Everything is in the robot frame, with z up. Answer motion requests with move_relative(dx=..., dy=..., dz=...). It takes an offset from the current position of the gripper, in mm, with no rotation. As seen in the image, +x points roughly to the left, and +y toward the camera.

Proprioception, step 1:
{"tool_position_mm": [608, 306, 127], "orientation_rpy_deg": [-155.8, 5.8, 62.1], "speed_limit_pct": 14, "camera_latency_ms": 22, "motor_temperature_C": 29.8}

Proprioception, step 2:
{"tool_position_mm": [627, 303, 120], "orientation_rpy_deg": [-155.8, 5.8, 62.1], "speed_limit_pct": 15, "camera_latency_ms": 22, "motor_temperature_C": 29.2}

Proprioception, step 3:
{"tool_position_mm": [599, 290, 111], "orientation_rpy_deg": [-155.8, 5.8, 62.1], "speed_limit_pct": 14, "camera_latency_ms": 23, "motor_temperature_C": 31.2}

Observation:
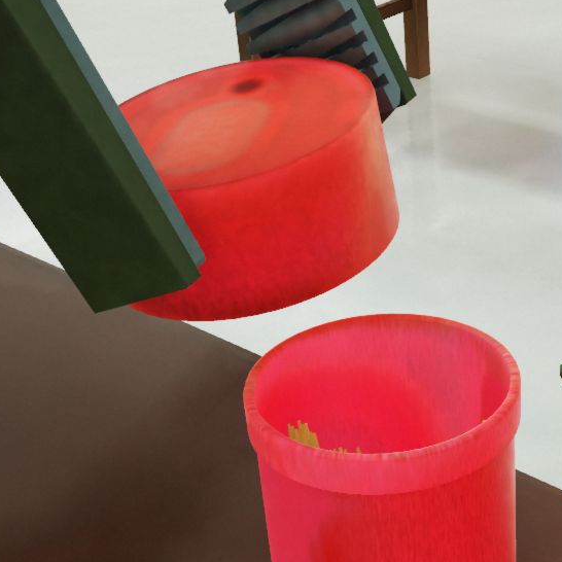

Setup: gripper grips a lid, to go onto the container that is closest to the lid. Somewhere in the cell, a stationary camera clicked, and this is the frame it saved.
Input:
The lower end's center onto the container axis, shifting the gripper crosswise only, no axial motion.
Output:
move_relative(dx=-21, dy=11, dz=0)

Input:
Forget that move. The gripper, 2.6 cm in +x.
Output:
move_relative(dx=26, dy=0, dz=0)
